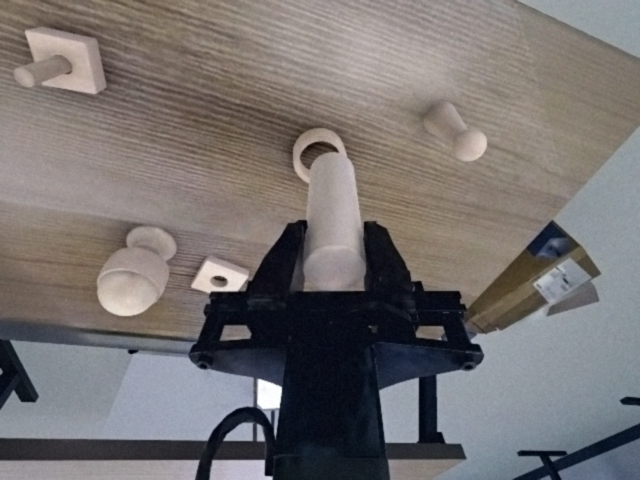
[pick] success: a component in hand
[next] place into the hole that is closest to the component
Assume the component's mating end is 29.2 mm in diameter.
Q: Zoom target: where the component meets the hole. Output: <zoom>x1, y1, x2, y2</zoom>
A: <zoom>210, 60, 440, 290</zoom>
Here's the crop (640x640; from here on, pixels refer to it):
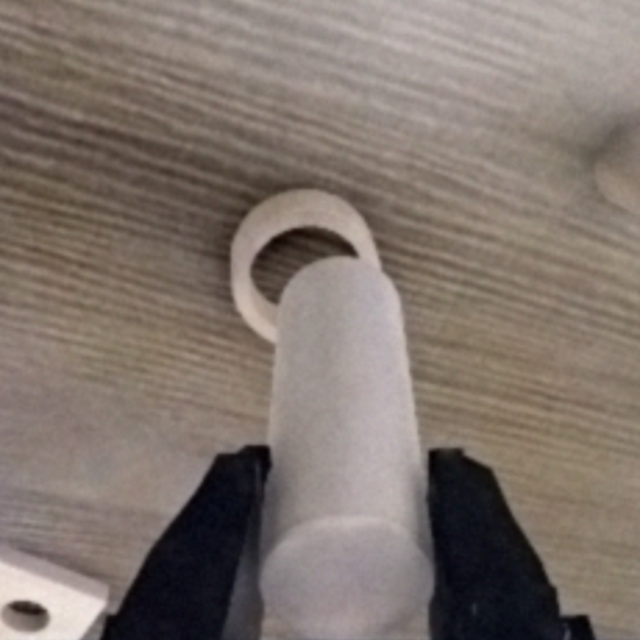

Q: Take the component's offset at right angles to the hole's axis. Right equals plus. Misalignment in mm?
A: 6.6 mm

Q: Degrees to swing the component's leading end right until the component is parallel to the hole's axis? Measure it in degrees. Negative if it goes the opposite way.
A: -5.7

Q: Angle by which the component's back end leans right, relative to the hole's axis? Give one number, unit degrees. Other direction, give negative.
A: -5.7

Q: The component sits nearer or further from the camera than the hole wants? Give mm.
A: Nearer, 5.6 mm.

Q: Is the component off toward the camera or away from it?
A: toward

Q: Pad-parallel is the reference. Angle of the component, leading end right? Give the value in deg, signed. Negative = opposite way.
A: -0.8

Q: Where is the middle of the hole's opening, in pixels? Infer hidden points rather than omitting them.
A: (307, 283)

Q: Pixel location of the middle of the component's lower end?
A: (339, 313)

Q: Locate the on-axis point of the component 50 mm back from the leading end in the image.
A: (342, 438)

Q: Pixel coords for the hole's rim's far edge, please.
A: (318, 334)

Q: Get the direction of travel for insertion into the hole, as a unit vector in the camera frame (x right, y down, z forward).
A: [-0.08, -0.64, 0.76]

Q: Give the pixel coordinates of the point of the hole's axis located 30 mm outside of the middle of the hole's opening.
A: (317, 338)

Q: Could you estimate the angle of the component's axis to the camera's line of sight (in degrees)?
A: 28.8°

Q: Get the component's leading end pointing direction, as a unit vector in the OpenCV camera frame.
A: [0.02, -0.66, 0.76]

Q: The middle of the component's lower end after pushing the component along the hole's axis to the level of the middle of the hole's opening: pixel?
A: (326, 259)
